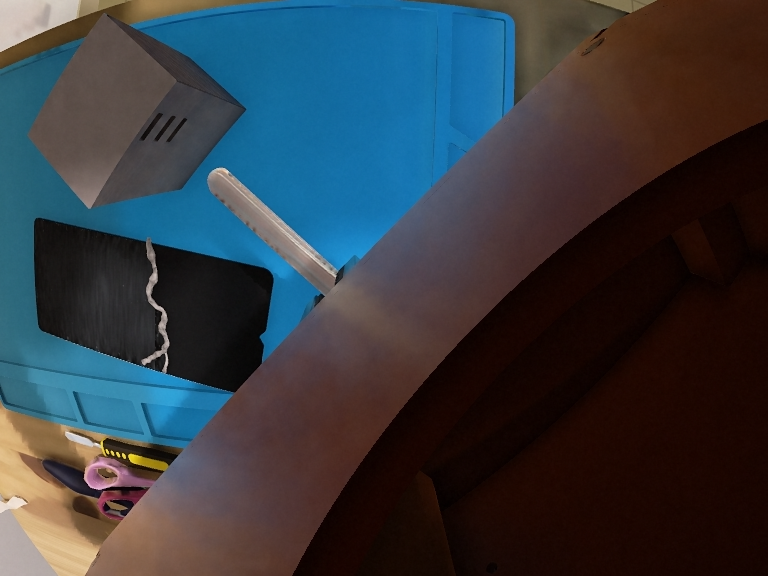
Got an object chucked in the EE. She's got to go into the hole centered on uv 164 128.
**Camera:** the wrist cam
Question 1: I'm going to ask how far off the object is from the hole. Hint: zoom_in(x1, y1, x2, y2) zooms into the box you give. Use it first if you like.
zoom_in(120, 50, 280, 210)
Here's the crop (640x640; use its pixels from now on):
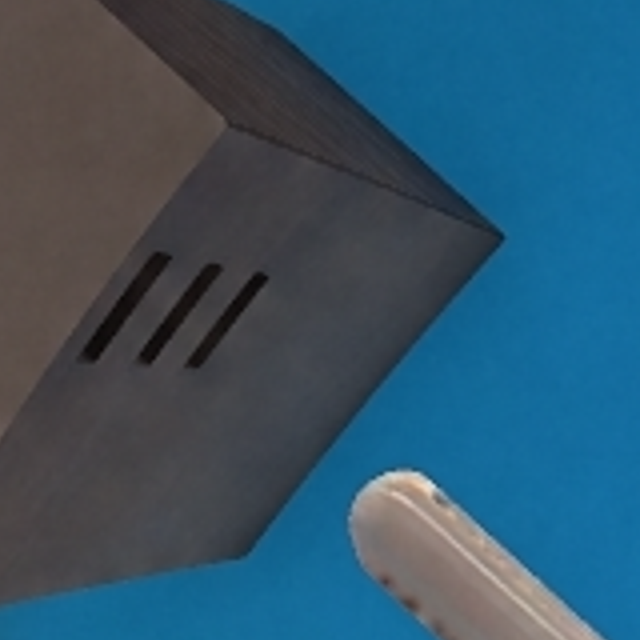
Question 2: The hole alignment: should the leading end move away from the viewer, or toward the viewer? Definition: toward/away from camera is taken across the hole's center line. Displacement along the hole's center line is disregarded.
toward
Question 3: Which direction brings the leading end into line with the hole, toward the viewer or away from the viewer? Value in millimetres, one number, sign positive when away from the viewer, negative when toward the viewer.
-8
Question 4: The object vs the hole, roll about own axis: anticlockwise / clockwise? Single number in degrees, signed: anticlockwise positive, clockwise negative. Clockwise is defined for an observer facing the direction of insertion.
1
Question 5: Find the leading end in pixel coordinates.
(364, 489)
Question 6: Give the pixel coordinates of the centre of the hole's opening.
(177, 315)
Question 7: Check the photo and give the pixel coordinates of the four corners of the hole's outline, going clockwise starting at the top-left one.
(207, 262), (225, 265), (149, 366), (130, 365)
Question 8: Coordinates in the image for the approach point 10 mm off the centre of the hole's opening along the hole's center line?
(249, 384)
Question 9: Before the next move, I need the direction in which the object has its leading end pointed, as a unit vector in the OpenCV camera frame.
[-0.71, -0.66, -0.24]
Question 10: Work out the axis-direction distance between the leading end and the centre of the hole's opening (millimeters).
23 mm
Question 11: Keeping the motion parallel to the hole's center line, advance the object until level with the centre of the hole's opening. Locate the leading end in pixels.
(204, 334)
